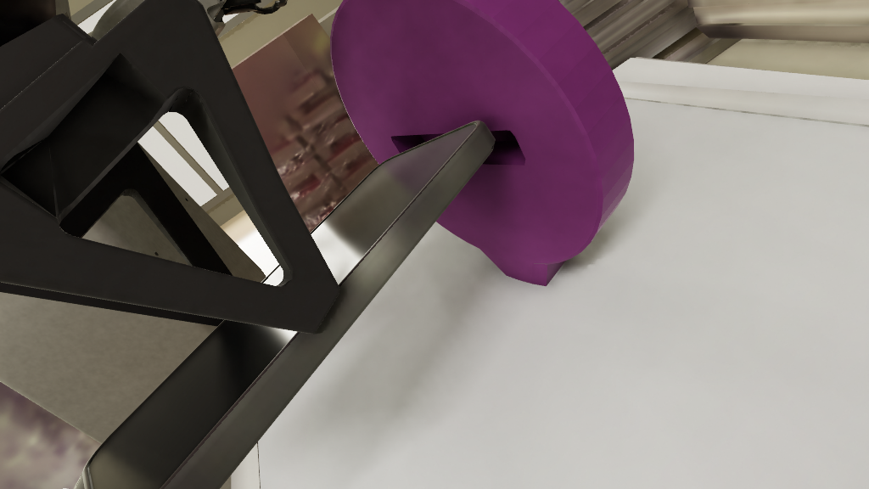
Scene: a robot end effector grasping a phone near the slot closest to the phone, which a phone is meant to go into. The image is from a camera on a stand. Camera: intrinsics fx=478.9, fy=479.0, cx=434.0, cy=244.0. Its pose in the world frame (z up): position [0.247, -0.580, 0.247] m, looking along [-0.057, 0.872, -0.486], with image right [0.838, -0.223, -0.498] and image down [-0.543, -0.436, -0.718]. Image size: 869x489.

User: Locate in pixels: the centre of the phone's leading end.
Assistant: [435, 148]
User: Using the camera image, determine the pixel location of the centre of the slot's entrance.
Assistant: [449, 148]
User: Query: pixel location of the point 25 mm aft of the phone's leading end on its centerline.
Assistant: [404, 183]
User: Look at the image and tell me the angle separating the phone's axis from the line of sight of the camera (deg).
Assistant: 51 degrees
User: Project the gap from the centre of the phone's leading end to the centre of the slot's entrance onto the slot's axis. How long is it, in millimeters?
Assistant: 6.4 mm
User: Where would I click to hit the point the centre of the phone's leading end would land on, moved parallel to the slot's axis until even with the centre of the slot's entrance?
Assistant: [444, 140]
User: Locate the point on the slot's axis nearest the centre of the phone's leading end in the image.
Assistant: [440, 157]
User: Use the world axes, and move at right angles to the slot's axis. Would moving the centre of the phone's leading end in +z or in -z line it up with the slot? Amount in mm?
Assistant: -z, 4.8 mm
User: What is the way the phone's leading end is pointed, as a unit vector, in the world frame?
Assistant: [0.79, 0.62, -0.02]
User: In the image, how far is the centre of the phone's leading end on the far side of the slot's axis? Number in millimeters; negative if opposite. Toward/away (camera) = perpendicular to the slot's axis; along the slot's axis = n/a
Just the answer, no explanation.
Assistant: -2.0
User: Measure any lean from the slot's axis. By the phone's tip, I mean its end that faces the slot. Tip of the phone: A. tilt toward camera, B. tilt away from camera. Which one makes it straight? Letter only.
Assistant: A
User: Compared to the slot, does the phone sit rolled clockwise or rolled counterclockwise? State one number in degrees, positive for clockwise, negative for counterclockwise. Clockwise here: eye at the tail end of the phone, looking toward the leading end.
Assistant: -10
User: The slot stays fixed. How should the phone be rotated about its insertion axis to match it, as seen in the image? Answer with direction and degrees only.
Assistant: clockwise 10 degrees
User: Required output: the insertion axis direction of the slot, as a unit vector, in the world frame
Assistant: [0.88, 0.48, 0.00]
